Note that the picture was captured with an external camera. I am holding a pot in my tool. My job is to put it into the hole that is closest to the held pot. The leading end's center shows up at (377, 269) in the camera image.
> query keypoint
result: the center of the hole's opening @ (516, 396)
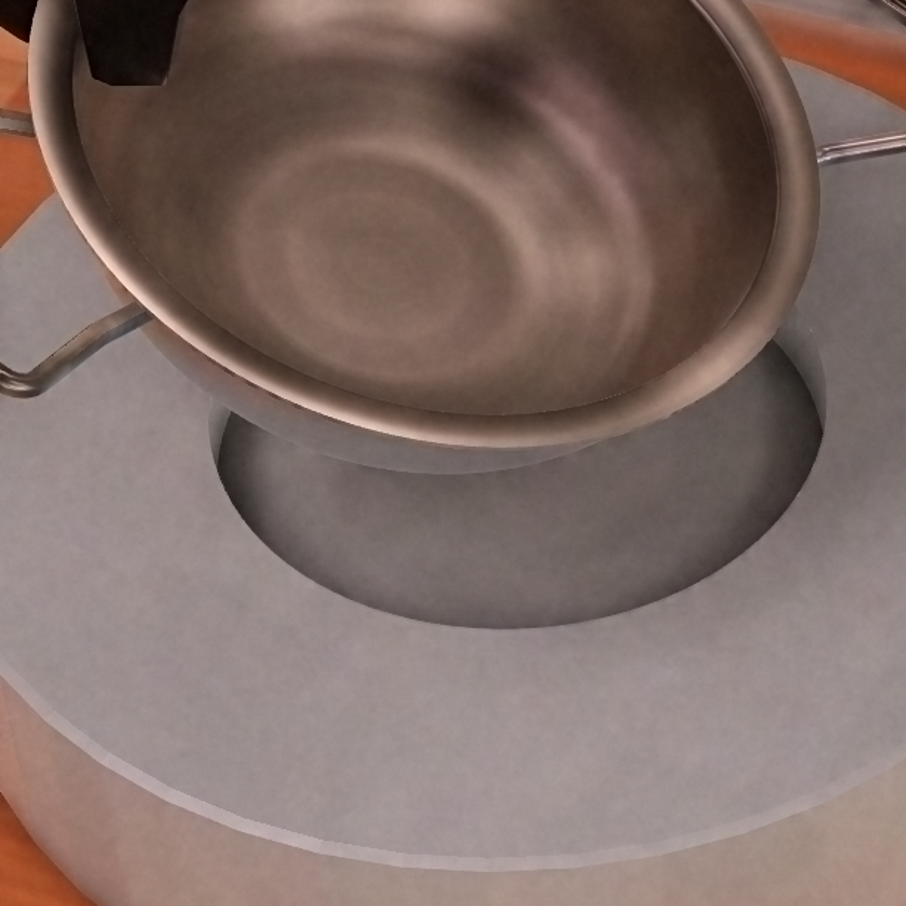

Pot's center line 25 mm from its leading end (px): (425, 139)
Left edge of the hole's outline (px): (206, 420)
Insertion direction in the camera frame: [0.03, 0.69, 0.72]
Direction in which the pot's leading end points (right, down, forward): [-0.26, 0.57, 0.78]
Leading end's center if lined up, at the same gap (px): (510, 297)
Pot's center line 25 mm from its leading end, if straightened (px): (363, 114)
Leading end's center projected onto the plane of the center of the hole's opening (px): (387, 368)

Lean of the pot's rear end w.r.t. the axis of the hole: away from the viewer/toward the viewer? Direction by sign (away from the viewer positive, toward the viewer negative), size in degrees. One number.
-9

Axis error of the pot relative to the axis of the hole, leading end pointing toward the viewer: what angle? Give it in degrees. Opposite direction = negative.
-9

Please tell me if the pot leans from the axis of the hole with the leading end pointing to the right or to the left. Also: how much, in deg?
Left, 16°

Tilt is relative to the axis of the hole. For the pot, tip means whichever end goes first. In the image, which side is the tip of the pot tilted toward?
Left

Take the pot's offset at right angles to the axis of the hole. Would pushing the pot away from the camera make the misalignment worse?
Yes

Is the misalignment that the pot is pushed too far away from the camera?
Yes
